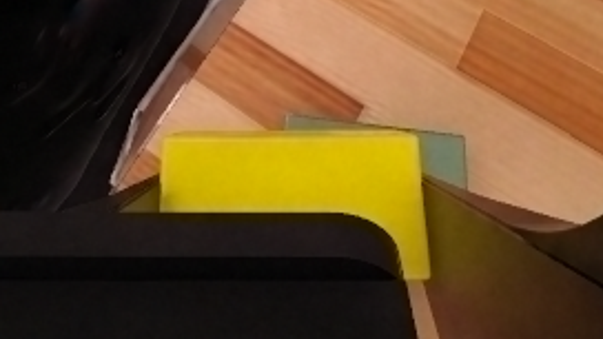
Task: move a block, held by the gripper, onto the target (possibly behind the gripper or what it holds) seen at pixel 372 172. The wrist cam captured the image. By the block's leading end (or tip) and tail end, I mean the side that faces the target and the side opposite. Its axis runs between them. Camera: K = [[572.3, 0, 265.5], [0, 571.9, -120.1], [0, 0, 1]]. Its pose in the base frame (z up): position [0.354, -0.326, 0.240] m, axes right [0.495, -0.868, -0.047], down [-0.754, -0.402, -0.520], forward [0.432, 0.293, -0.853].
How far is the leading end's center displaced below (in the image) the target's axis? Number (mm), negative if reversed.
6.3
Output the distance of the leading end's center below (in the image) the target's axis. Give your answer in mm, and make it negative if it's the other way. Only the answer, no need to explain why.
6.3
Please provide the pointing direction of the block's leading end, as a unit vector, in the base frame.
[0.14, 0.11, -0.99]
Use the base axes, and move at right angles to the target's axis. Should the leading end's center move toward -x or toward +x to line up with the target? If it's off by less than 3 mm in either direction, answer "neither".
+x
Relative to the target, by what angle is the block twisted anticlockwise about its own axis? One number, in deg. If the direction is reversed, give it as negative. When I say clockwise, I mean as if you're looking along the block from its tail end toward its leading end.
7
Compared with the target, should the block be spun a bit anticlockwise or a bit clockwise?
clockwise
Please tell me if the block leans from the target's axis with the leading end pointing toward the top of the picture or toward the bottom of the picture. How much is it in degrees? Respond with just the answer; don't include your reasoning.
10° up
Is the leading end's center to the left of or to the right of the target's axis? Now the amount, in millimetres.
26.5 mm left
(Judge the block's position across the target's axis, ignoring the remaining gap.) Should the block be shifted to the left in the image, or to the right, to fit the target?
It should be shifted to the right.
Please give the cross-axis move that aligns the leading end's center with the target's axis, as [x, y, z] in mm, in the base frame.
[18.6, -19.9, 0.0]
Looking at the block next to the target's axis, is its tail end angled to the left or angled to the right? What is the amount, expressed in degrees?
1° right
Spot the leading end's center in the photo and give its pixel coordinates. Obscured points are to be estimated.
(289, 188)
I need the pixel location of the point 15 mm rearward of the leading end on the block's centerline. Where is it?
(290, 196)
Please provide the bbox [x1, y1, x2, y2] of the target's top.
[273, 111, 472, 240]
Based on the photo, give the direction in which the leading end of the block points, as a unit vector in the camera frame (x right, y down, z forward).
[0.02, 0.37, 0.93]
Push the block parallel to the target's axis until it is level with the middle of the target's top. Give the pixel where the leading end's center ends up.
(290, 194)
